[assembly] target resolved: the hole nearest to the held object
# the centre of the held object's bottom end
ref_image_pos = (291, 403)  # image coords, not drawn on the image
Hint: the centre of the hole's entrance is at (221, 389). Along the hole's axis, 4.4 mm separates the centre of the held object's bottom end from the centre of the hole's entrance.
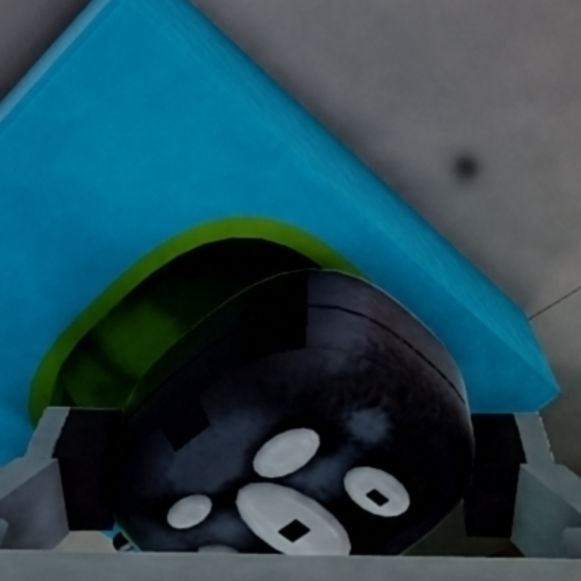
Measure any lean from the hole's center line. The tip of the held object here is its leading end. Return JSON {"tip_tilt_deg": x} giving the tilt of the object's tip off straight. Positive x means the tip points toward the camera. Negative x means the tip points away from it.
{"tip_tilt_deg": 3}
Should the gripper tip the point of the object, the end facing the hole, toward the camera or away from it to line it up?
Away from it
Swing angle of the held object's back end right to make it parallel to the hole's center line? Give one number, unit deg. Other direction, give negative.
4
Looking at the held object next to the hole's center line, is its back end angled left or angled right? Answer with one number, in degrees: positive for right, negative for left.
-4
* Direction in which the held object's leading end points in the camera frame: [0.02, -0.52, 0.85]
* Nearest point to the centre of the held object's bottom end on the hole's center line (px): (221, 402)
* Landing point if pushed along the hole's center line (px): (290, 390)
